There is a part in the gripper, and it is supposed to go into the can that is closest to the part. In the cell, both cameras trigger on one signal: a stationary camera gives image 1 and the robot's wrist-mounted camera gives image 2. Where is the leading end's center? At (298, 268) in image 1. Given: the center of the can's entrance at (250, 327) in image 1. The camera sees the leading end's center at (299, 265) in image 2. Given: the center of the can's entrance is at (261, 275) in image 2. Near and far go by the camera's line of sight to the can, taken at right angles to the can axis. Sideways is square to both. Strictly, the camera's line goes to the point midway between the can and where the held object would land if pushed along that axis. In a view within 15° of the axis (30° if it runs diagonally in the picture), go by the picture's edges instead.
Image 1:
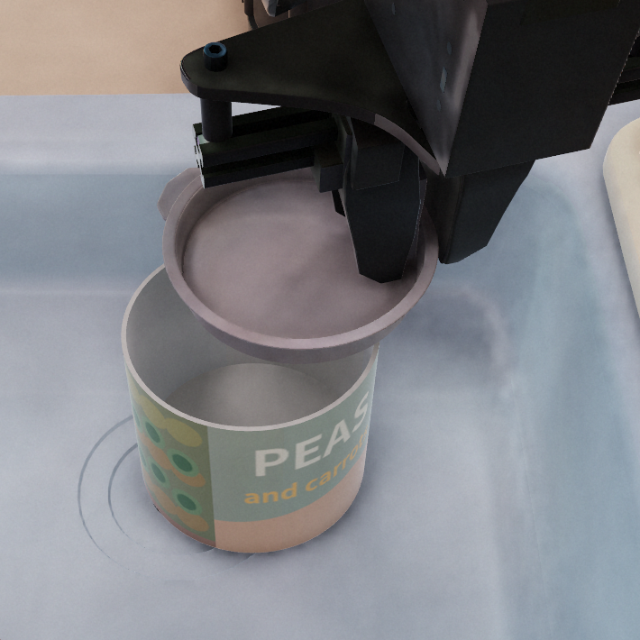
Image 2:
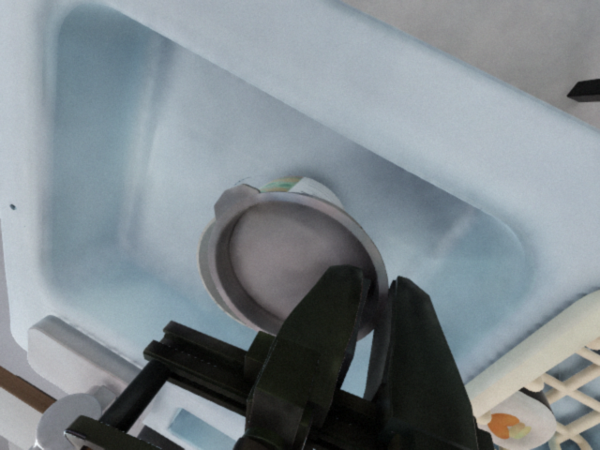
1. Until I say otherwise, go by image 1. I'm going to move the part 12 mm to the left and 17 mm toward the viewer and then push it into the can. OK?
No. Swing the part's rear end 4 degrees away from the viewer, pivoting on its leading end. Then make that move, and guide it straight in.
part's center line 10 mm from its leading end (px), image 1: (299, 240)
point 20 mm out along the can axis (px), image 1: (249, 268)
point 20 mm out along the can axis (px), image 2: (240, 305)
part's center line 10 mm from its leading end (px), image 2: (291, 280)
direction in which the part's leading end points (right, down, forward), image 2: [0.29, -0.42, 0.86]
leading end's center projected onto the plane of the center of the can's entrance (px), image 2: (301, 260)
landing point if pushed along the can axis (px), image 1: (297, 278)
